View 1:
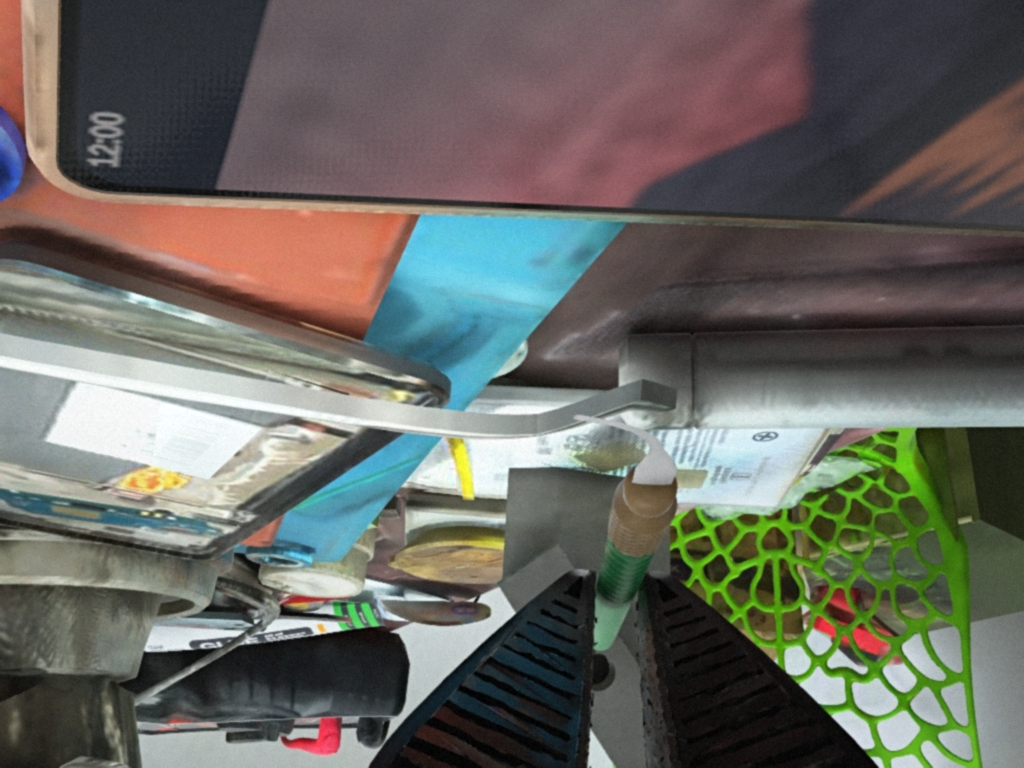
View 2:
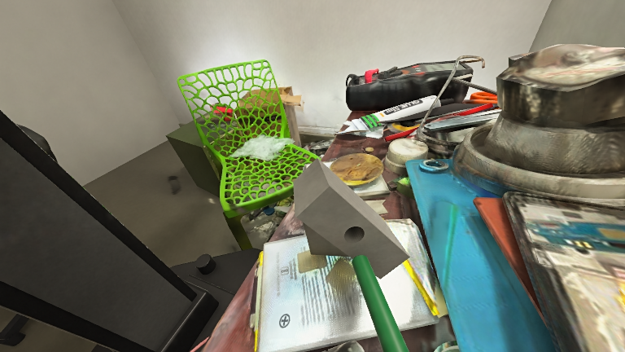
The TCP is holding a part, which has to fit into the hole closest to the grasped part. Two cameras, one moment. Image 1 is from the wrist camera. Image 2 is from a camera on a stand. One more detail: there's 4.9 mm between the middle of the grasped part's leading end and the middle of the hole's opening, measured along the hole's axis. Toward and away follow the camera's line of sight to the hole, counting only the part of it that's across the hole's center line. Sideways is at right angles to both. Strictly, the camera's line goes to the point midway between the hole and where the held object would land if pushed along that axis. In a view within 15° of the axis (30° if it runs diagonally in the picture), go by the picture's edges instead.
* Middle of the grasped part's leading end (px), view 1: [600, 636]
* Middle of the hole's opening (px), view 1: [597, 672]
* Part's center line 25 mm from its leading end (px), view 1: [604, 621]
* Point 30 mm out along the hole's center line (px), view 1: [605, 680]
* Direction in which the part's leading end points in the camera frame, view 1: [0.04, 0.35, 0.93]
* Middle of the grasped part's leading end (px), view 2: [359, 259]
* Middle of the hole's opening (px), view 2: [354, 235]
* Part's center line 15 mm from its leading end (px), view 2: [375, 299]
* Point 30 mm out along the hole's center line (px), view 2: [389, 313]
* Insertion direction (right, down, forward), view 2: [-0.11, -0.40, 0.91]
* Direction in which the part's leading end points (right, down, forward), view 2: [-0.15, -0.51, 0.85]
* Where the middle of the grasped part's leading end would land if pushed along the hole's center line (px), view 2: [355, 250]
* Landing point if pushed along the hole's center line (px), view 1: [599, 636]
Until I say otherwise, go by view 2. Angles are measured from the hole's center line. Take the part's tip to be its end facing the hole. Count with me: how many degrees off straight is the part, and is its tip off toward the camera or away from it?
7.5 degrees, toward the camera.
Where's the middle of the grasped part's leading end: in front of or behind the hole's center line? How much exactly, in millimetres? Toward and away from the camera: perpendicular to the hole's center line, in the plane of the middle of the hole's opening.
7.7 mm behind
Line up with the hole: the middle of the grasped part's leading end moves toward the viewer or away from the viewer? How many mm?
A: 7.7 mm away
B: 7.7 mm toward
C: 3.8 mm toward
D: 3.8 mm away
B
